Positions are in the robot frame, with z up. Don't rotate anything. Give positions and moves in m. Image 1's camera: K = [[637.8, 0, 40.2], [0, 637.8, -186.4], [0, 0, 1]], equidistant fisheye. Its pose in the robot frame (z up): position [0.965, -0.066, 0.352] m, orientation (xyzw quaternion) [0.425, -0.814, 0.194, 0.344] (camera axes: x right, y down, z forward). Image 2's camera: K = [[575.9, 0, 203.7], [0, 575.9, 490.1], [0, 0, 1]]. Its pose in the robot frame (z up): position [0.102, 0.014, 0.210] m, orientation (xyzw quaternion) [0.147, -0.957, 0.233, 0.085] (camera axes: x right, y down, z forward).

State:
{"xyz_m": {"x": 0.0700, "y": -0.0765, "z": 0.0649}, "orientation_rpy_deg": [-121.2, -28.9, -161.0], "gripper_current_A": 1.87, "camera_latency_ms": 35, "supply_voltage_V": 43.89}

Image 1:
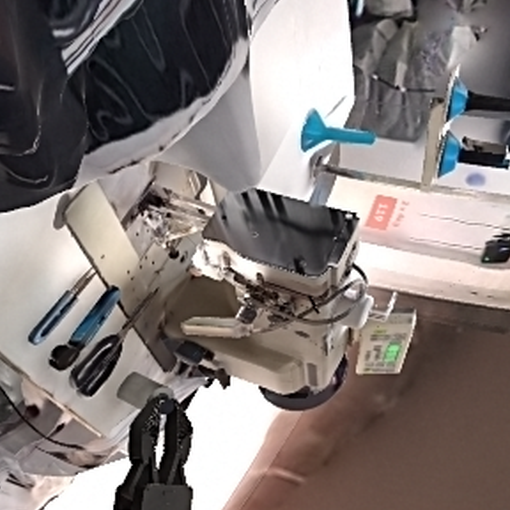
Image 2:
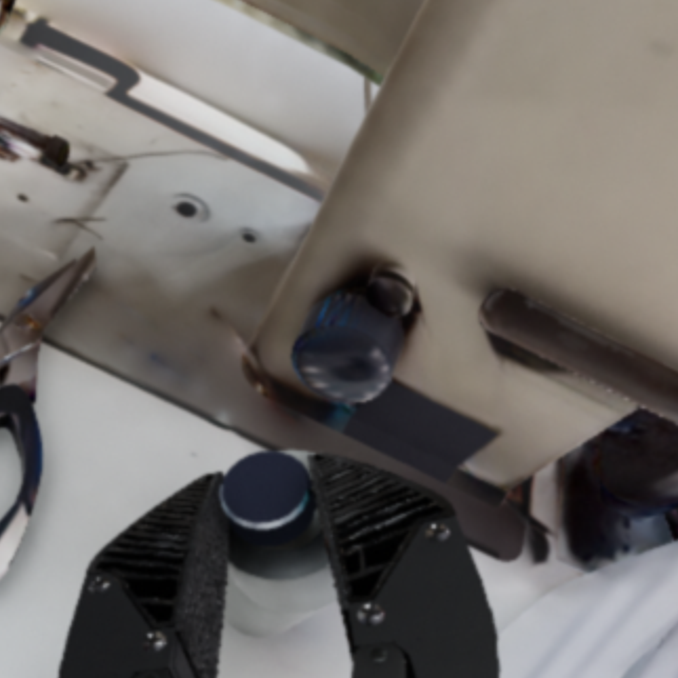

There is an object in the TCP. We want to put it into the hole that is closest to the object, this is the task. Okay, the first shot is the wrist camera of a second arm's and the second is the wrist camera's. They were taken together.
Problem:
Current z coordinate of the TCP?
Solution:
0.0649
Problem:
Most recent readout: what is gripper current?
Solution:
1.87 A
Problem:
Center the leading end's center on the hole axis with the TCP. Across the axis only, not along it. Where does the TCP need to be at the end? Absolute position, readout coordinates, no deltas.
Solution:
{"x": 0.0684, "y": -0.0798, "z": 0.0658}
